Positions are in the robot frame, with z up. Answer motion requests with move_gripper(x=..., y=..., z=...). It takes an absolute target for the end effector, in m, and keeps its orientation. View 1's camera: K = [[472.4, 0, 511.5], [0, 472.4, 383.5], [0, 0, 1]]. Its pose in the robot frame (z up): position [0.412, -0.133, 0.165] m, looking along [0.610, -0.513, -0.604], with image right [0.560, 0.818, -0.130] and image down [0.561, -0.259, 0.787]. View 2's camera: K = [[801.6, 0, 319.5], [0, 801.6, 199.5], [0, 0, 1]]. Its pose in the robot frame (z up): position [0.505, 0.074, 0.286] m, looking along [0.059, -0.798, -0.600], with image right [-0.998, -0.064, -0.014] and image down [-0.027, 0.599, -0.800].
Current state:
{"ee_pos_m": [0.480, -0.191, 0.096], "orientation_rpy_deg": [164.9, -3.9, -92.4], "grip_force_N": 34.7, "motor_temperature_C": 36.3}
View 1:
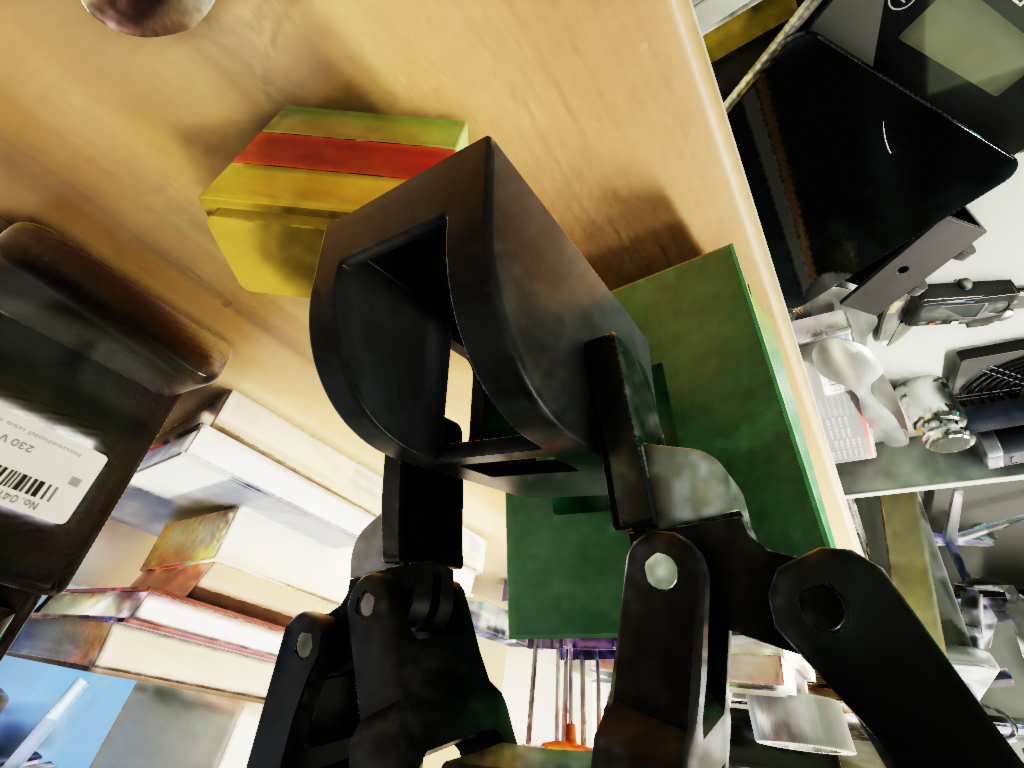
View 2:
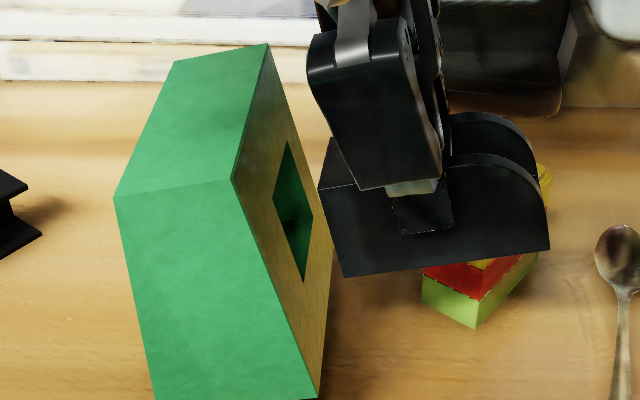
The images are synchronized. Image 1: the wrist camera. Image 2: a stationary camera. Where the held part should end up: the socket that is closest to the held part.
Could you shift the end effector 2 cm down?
move_gripper(x=0.480, y=-0.191, z=0.076)
